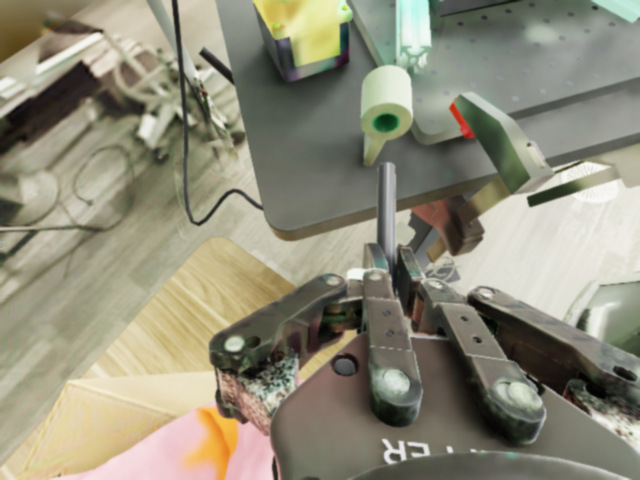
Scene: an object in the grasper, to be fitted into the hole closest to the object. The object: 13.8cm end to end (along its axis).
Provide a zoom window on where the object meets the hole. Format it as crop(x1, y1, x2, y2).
crop(290, 90, 440, 240)
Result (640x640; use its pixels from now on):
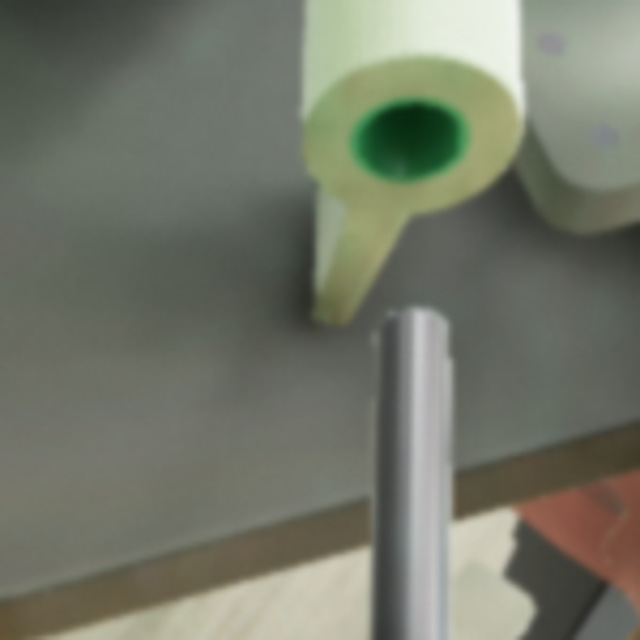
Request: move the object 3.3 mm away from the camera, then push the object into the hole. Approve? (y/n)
No. That move goes the wrong way. Move the object 3.3 mm towards the camera. Then push it straight in.
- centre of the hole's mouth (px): [409, 141]
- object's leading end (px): [411, 325]
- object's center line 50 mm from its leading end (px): [411, 617]
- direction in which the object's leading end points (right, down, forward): [0.09, -0.91, 0.39]
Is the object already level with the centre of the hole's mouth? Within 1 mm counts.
no
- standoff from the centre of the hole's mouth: 33.8 mm
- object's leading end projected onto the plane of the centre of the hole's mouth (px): [411, 156]
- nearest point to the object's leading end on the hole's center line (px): [410, 312]
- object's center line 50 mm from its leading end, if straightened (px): [412, 619]
